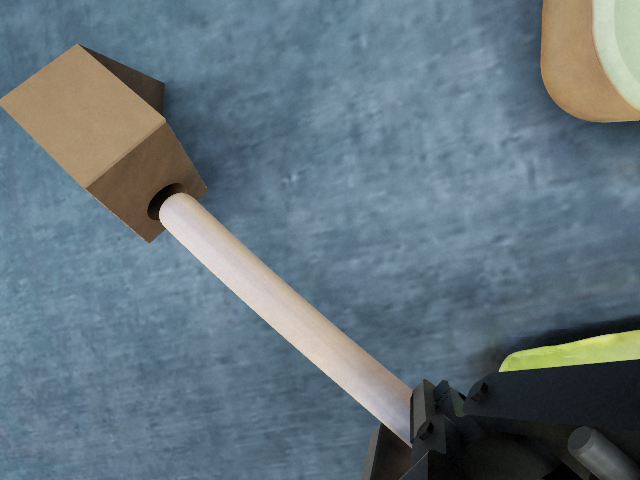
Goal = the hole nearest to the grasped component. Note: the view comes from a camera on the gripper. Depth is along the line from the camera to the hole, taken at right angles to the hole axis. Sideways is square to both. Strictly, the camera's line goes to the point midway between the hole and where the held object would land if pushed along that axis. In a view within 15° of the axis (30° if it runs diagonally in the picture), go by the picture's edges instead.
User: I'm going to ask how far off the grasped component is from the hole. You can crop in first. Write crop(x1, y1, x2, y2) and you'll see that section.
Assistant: crop(100, 160, 270, 330)
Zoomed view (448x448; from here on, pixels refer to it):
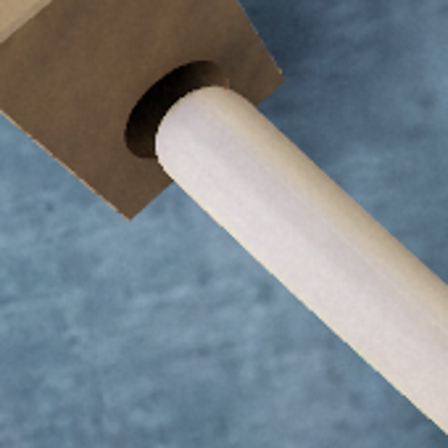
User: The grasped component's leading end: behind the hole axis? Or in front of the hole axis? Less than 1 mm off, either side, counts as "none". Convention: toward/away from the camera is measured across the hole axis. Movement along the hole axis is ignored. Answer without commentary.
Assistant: none
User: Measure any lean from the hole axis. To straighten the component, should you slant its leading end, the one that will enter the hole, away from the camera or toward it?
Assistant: away
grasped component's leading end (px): (183, 115)
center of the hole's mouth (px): (178, 110)
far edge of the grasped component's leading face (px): (197, 128)
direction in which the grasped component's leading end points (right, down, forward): [-0.75, -0.65, 0.12]
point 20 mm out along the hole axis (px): (270, 196)
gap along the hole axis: 1.3 mm
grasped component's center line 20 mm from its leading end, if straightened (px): (276, 201)
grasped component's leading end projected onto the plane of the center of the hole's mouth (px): (177, 109)
